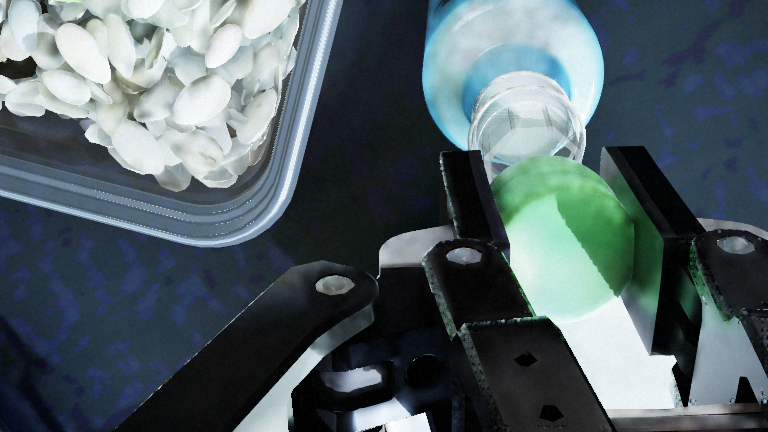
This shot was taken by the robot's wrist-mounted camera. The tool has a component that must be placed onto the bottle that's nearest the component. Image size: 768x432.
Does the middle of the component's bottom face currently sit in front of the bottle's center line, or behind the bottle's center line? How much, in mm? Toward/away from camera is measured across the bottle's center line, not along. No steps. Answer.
Behind, 2.0 mm

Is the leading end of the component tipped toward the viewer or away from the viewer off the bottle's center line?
Away

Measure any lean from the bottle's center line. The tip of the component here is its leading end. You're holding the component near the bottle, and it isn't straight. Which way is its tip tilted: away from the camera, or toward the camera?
away

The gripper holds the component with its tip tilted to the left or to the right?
The tip is tilted to the left.

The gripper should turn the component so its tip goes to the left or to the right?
So the tip goes to the right.

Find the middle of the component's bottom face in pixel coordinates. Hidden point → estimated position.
[543, 220]

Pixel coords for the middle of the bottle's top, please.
[533, 172]

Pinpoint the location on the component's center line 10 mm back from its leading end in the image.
[554, 239]

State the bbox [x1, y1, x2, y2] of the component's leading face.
[475, 155, 610, 282]

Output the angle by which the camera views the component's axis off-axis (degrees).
23 degrees

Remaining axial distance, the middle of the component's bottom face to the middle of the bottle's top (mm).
18.1 mm

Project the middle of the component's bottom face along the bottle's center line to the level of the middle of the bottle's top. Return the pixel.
[535, 181]

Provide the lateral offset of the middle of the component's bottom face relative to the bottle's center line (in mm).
2.0 mm
